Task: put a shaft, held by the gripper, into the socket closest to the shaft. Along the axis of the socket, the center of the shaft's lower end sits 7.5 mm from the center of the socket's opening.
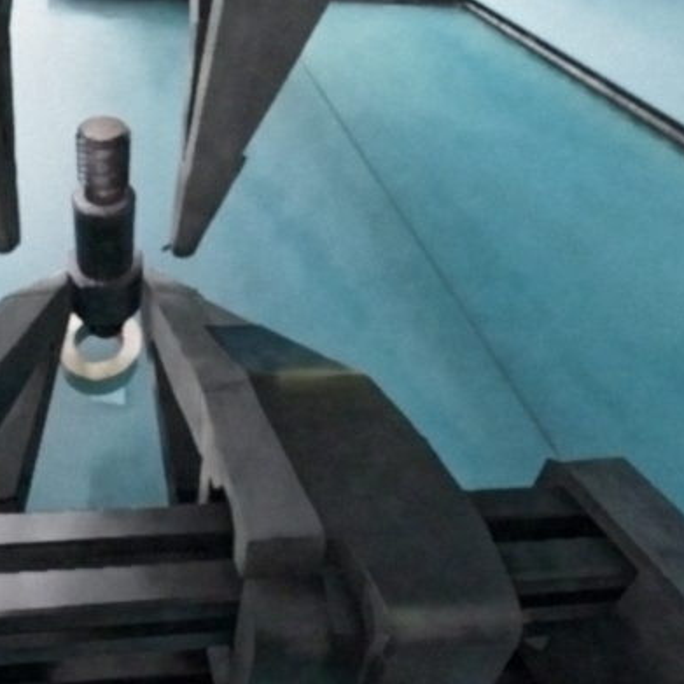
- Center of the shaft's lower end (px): [105, 323]
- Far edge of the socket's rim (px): [99, 316]
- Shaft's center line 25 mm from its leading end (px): [104, 264]
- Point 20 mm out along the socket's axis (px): [98, 299]
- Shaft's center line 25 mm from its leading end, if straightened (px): [104, 269]
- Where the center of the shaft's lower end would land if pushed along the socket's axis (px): [105, 337]
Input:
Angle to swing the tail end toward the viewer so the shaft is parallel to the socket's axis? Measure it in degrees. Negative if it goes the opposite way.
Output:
4
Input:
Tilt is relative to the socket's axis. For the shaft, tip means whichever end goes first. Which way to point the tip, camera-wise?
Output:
Away from the camera.
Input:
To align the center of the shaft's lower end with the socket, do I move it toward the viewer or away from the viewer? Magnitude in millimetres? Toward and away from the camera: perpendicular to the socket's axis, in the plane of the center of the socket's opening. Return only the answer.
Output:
0 mm
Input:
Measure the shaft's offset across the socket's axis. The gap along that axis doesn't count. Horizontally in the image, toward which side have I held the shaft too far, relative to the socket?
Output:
The right.
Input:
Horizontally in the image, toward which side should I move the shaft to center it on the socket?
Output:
The left.
